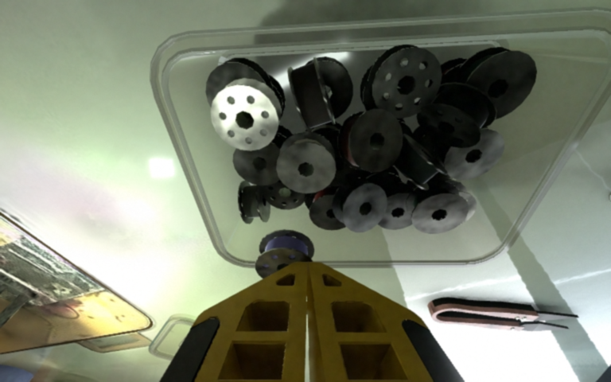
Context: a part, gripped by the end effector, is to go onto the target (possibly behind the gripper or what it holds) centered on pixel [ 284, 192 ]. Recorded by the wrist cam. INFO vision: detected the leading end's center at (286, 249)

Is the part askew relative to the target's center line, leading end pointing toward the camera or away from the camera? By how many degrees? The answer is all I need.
0°
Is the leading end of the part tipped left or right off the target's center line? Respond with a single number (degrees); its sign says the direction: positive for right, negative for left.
-1
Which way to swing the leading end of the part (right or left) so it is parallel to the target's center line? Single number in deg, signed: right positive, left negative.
1
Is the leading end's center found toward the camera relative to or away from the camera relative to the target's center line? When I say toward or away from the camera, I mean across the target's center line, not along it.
Away
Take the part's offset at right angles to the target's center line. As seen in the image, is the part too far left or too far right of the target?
Too far right
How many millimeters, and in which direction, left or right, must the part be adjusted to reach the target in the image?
4.2 mm, left
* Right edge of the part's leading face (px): (314, 252)
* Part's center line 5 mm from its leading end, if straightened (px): (285, 259)
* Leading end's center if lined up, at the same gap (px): (276, 241)
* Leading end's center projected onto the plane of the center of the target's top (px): (292, 200)
